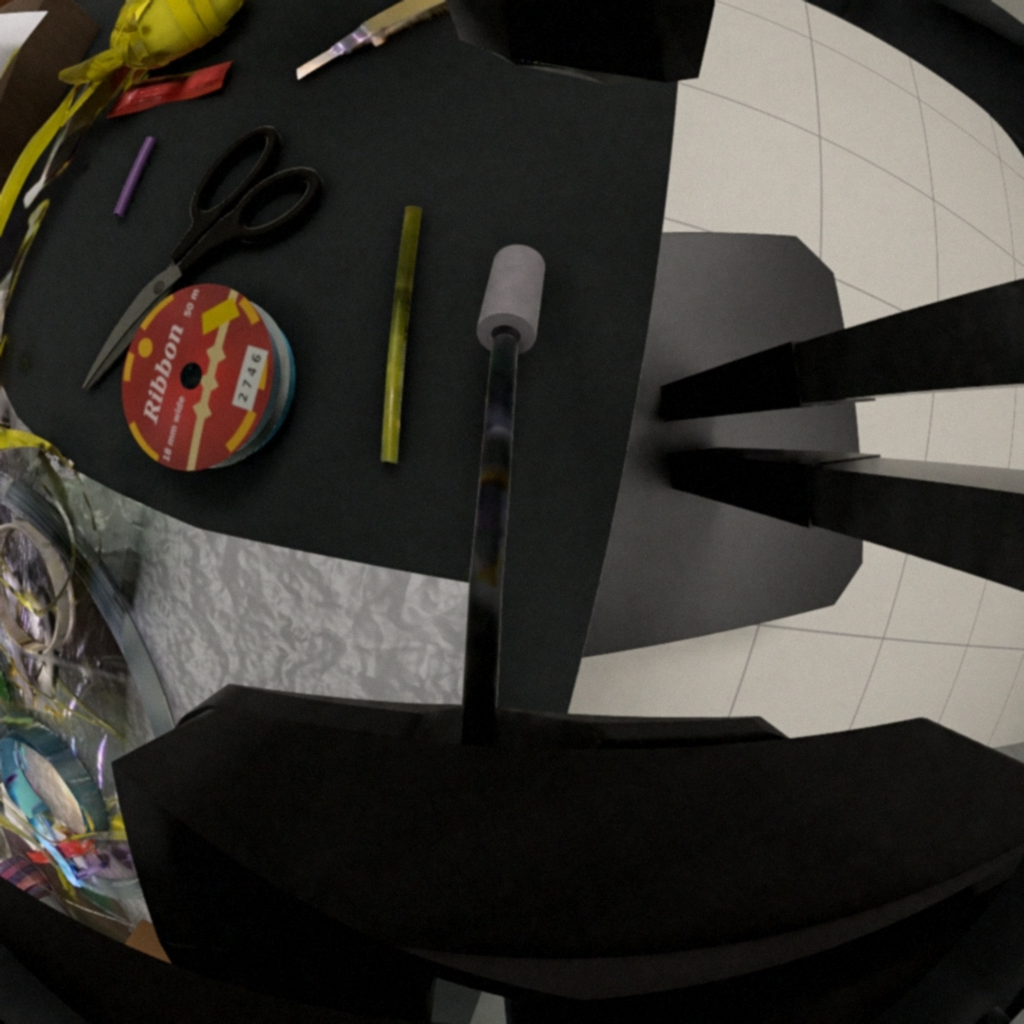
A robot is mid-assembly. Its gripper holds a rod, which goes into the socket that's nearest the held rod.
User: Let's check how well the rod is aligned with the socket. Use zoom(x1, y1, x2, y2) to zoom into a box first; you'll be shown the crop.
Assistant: zoom(430, 310, 560, 440)
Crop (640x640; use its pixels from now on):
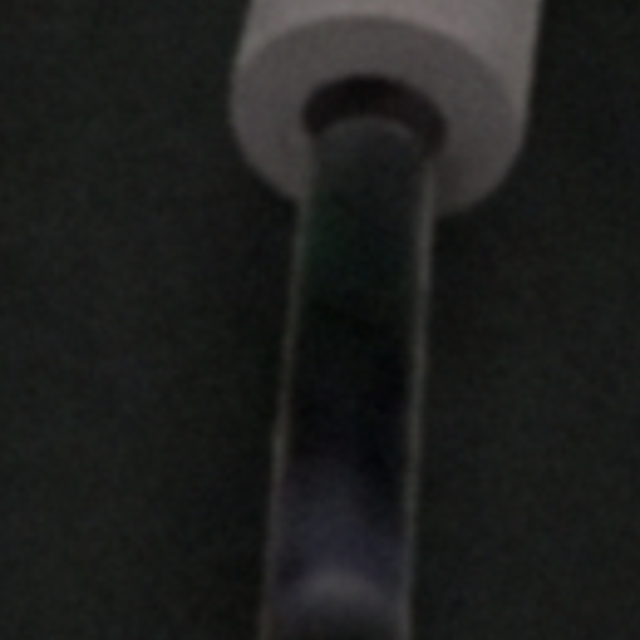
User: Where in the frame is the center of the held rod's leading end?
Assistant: [370, 146]
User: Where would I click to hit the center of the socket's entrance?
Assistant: [374, 123]
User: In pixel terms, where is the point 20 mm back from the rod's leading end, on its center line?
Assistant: [351, 399]
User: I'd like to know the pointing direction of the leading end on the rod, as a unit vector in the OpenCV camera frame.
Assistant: [0.05, -0.91, 0.40]
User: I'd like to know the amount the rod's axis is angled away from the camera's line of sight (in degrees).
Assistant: 47
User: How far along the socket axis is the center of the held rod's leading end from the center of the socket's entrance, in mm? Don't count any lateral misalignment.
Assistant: 1.6 mm
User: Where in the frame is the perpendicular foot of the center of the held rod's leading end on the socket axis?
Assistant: [371, 140]
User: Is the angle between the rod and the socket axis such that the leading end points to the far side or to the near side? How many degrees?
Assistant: 3° to the near side
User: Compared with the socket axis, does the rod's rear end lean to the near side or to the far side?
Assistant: far side
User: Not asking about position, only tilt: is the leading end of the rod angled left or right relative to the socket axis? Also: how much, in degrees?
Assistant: 4° left
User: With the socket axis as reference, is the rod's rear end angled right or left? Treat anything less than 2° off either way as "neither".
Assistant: right
